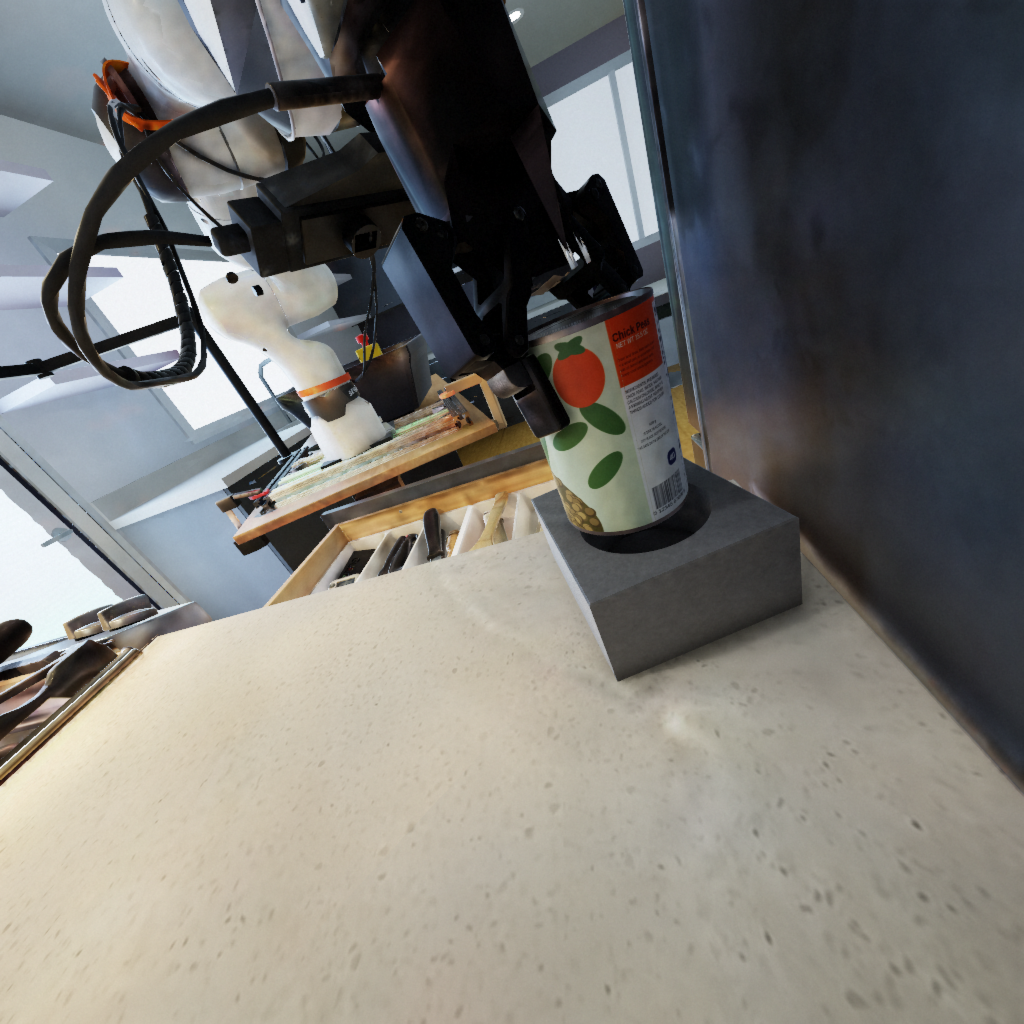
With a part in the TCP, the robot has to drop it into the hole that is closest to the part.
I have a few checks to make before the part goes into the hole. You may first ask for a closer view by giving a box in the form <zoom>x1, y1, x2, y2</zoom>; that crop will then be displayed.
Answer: <zoom>400, 200, 820, 620</zoom>
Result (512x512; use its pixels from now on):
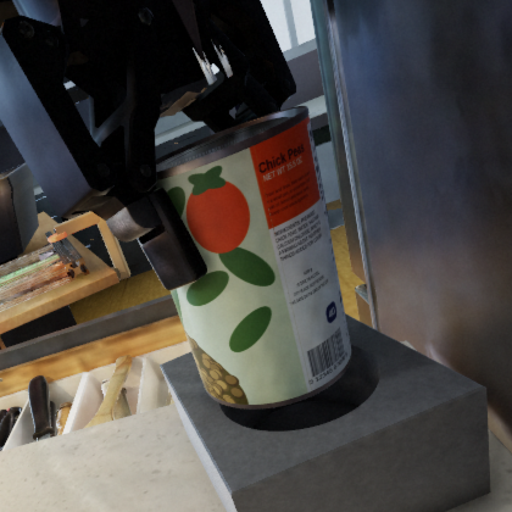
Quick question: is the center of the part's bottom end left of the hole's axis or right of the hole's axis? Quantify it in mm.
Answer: left, 7.4 mm
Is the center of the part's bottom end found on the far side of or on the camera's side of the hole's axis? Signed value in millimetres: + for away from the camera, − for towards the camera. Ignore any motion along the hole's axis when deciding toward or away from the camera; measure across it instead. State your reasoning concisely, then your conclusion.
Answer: Bottom at (274, 366), hole at (294, 381)
Gap along the axis ≈ 2.9 mm
Pushed straight in, it lands at (275, 370)
Its miss has a component of 15.1 px away from the camera
Scale that way ≈ 1.04 px/mm
Offset = 15.1 / 1.04 = 14.5 mm
Answer: 14.5
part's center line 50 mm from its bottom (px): (250, 277)
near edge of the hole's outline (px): (307, 428)
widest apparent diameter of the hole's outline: 164 px
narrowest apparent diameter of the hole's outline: 85 px
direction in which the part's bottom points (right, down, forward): [0.35, 0.82, 0.45]
